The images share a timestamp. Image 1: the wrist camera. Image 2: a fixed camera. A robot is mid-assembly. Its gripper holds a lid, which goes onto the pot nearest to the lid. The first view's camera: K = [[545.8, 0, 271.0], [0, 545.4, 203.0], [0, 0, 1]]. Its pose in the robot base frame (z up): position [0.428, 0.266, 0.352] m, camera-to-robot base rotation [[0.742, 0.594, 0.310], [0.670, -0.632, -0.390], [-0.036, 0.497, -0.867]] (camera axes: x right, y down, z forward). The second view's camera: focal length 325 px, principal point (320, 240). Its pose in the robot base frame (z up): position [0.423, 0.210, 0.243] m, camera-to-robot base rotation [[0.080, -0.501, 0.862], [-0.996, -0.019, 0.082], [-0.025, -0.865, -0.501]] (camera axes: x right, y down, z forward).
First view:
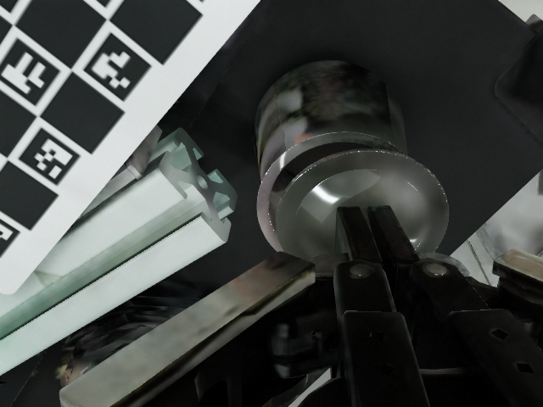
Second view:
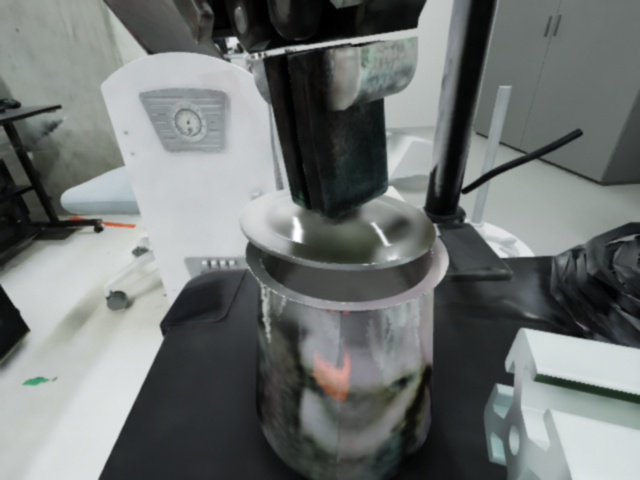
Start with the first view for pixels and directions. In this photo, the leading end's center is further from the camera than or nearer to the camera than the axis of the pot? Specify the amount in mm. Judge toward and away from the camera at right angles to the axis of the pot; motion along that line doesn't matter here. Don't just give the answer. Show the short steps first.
The first view: leading end at (360, 221), pot at (340, 209)
The second view: leading end at (336, 220), pot at (345, 242)
Let g be the gap along the axis, d the offset away from the first view's camera, and s the offset to the right in the first view
s ≈ 5.9 mm
In the first view it looks 4.9 mm out along the axis: 0.51 g + 0.86 d - 0.03 s = 4.9
In the second view it looks 6.4 mm out along the axis: 0.86 g + 0.41 d + 0.3 s = 6.4
Solving: g = 3.6 mm, d = 3.8 mm
=> 3.8 mm further
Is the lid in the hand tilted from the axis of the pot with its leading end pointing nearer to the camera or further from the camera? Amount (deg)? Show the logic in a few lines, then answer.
Leading end at (360, 221)
10 mm back along its center line: (363, 241)
If it were straight, that would be at (364, 238)
The difference has a component of 2.5 px further from the camera
At about 2.68 px/mm, that's 2.5 / 2.68 = 0.9 mm
Its rear end leans asin(0.9 / 10) = 5° that way, so its leading end points nearer to the camera
=> 5° nearer
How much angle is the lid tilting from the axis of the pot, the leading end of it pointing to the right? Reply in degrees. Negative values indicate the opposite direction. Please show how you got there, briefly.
Leading end at (360, 221)
10 mm back along its center line: (363, 241)
If it were straight, that would be at (364, 238)
The difference has a component of 0.6 px to the left
At about 3.27 px/mm, that's 0.6 / 3.27 = 0.2 mm
Its rear end leans asin(0.2 / 10) = 1° that way, so its leading end points to the right
=> 1
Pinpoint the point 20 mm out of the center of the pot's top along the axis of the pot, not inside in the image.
(344, 243)
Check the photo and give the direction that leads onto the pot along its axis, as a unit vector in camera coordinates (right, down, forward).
[0.04, -0.50, 0.87]
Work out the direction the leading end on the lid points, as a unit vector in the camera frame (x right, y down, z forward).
[0.03, -0.58, 0.82]
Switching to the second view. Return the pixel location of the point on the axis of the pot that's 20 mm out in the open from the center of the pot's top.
(346, 173)
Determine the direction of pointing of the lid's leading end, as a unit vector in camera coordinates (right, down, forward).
[-0.05, 0.89, 0.45]
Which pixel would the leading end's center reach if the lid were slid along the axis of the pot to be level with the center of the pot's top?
(336, 231)
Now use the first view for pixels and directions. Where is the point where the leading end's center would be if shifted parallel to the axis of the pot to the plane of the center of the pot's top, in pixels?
(359, 216)
